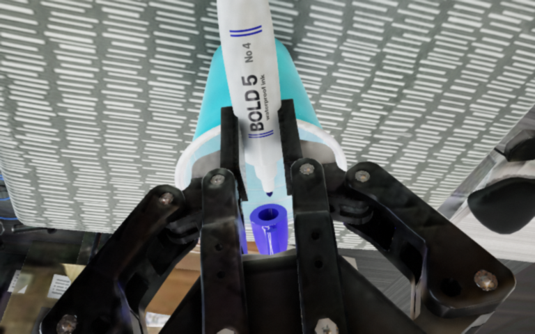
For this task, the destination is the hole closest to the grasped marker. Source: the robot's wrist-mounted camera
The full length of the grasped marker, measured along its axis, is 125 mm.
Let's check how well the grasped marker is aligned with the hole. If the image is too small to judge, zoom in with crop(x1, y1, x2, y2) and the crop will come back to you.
crop(220, 140, 320, 240)
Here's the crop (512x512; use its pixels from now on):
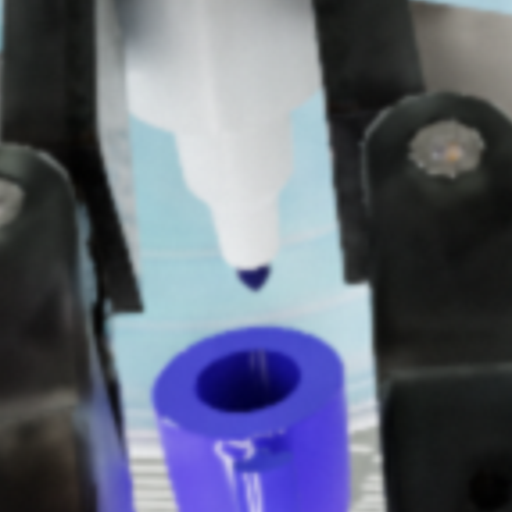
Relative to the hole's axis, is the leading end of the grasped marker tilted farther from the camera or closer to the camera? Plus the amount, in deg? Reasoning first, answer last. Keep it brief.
If it were straight, the grasped marker would be seen about 40° from end-on
It's seen about 33° from end-on
Its back end leans 40 - 33 = 7° closer to the camera, so its leading end points farther from the camera
=> farther, 7°
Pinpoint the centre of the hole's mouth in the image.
(247, 381)
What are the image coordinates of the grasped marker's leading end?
(256, 289)
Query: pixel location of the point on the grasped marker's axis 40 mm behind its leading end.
(222, 61)
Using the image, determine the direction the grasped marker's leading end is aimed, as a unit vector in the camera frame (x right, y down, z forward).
[0.09, 0.60, 0.80]
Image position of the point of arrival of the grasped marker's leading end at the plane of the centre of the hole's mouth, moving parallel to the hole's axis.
(268, 379)
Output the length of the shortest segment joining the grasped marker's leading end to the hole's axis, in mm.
2.4 mm
